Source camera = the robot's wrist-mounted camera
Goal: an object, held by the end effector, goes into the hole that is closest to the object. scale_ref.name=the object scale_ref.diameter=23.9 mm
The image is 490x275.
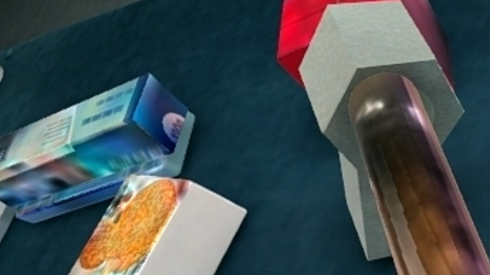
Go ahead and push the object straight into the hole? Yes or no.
No. Swing the object's rear end 4° to the right, pivoting on its leading end. Move the object 11.5 mm away from the viewer. Then push it straight in.
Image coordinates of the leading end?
[383, 102]
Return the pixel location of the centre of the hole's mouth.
[396, 122]
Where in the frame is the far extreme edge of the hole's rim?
[409, 150]
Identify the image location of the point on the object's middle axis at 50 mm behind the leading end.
[422, 211]
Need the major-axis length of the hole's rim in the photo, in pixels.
80 px
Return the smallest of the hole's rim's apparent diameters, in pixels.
65 px
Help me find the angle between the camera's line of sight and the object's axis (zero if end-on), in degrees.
38°
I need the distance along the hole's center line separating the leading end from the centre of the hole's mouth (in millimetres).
2.1 mm
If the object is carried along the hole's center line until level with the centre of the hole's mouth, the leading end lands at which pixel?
[381, 98]
